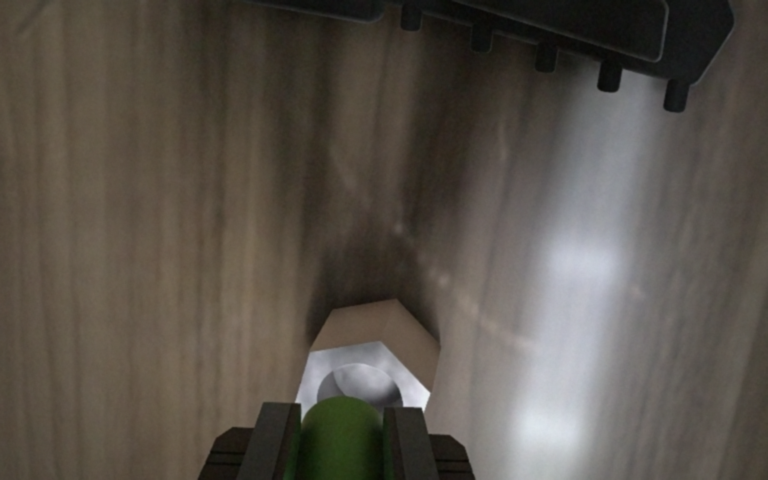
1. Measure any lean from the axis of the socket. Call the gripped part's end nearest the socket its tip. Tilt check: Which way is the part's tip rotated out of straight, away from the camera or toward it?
The tip is rotated 4° toward the camera.

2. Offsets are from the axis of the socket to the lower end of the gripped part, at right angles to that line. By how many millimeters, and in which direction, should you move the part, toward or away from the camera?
5.1 mm away from the camera

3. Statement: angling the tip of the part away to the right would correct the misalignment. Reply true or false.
true

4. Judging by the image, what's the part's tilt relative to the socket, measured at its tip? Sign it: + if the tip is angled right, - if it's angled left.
-11°
